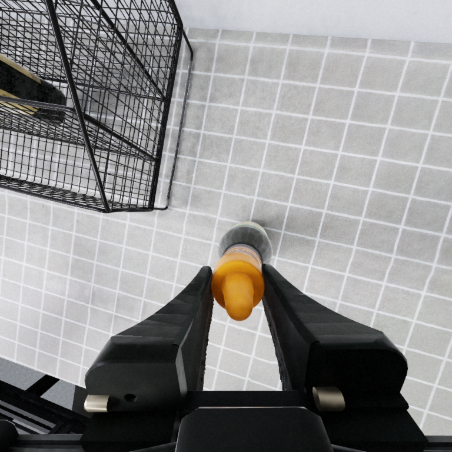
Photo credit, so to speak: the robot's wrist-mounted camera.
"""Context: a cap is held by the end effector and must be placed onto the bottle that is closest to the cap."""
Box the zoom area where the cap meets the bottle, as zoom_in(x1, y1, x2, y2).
zoom_in(160, 230, 270, 340)
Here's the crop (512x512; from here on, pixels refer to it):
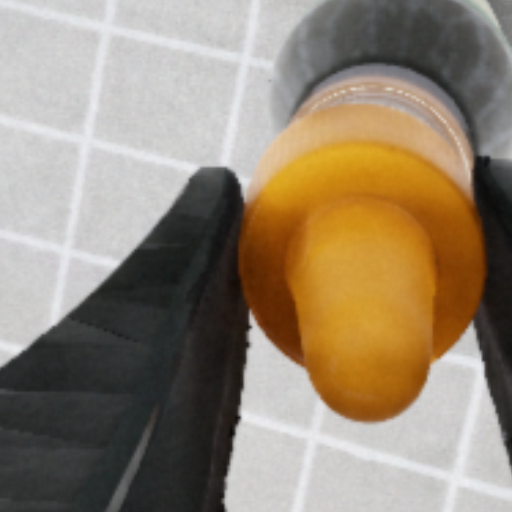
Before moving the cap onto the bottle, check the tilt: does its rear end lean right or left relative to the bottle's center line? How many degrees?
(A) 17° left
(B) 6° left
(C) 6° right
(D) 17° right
C
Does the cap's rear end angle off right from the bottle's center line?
yes
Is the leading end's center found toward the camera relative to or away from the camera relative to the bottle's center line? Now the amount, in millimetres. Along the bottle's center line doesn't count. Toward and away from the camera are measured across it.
toward, 0.2 mm
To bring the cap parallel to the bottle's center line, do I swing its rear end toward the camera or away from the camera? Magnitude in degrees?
away, 2°
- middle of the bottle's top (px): (372, 178)
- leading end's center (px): (359, 214)
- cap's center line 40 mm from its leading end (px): (367, 358)
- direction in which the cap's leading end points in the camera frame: [0.04, -0.07, 1.00]
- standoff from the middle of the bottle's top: 17.5 mm
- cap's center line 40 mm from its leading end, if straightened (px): (318, 359)
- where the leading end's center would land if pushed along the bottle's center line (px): (369, 176)
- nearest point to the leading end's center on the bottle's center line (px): (362, 216)
